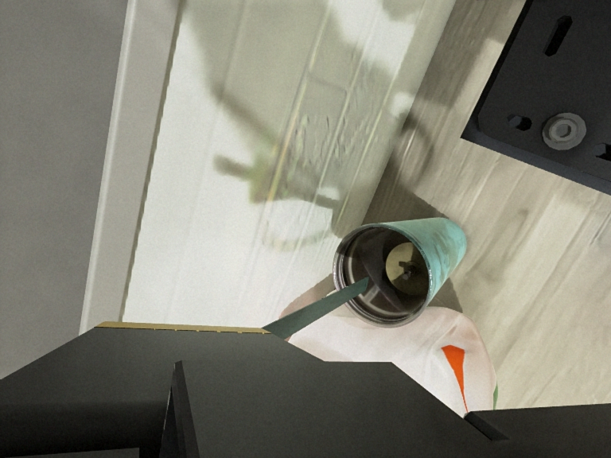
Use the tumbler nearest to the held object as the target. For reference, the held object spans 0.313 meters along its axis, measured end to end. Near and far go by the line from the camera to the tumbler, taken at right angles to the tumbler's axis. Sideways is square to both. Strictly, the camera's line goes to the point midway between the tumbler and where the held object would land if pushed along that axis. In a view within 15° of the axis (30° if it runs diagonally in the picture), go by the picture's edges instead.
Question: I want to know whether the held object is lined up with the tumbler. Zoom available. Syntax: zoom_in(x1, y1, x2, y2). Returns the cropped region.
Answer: zoom_in(280, 200, 470, 390)
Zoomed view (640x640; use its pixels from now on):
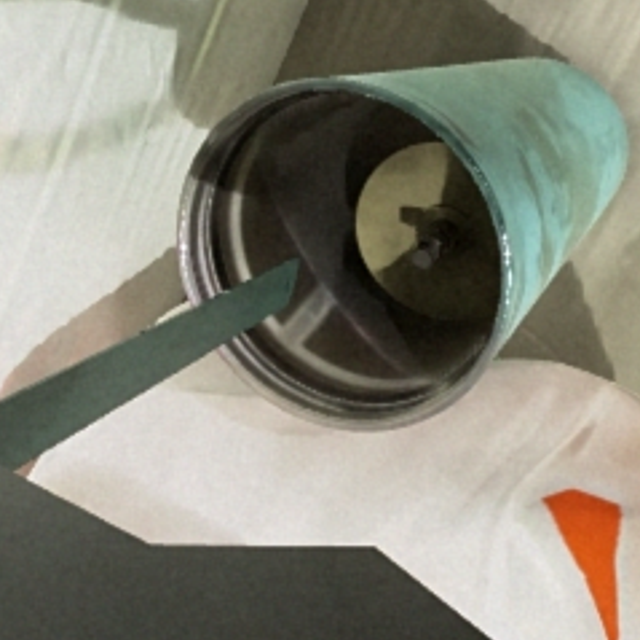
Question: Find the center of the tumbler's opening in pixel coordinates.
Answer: [331, 257]
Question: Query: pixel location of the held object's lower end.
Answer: [295, 276]
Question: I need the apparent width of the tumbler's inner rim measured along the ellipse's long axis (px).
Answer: 348 px
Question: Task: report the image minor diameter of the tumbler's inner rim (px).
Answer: 303 px
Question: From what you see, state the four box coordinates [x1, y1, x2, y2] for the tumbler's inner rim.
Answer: [182, 88, 502, 423]
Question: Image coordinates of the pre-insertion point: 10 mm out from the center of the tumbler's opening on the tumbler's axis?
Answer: [315, 266]
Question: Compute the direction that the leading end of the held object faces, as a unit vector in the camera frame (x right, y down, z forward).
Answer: [0.39, 0.00, 0.92]
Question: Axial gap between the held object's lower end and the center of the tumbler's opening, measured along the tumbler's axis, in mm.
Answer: 5 mm
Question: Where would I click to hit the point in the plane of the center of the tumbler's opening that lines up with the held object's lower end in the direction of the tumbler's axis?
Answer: [303, 272]
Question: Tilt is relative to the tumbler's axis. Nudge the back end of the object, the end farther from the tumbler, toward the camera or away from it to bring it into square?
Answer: Away from it
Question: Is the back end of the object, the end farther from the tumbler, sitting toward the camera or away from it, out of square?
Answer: Toward the camera
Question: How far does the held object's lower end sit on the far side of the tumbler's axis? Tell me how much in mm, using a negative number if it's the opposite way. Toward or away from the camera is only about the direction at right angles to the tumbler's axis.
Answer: 9
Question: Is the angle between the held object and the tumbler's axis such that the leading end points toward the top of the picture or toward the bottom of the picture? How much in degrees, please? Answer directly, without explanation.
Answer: down, 0.4°
